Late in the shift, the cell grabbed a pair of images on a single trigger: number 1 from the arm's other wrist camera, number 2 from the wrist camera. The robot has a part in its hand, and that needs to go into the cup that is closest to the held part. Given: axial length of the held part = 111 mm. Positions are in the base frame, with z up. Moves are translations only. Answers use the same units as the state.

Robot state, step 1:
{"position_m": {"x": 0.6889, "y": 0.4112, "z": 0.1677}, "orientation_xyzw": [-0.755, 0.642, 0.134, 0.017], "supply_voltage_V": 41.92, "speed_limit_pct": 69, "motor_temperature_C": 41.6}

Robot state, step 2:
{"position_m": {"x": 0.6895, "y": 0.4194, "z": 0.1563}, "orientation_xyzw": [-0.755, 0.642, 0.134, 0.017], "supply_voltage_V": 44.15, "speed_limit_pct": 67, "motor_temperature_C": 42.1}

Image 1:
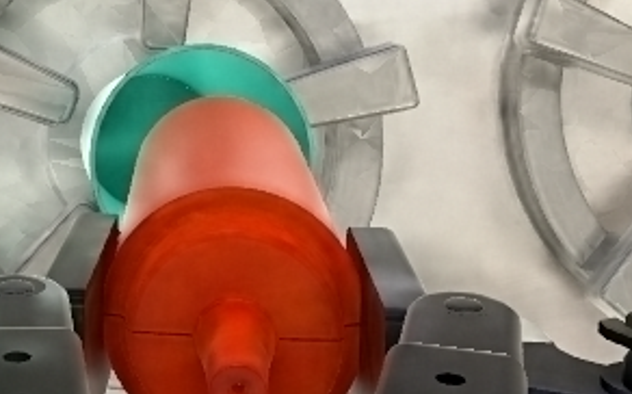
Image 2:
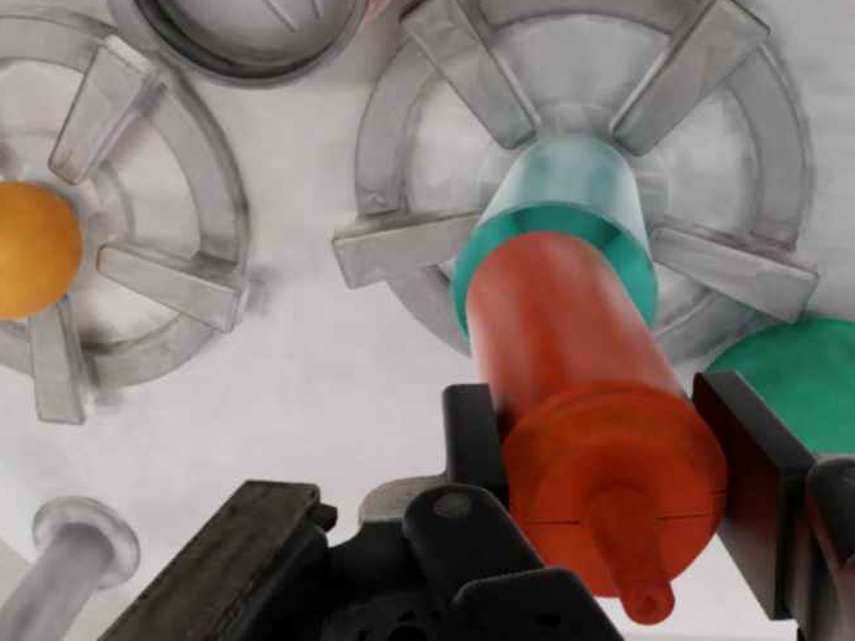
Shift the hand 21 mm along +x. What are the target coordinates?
{"x": 0.7105, "y": 0.4194, "z": 0.1563}
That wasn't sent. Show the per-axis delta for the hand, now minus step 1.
{"x": 0.0006, "y": 0.0082, "z": -0.0114}
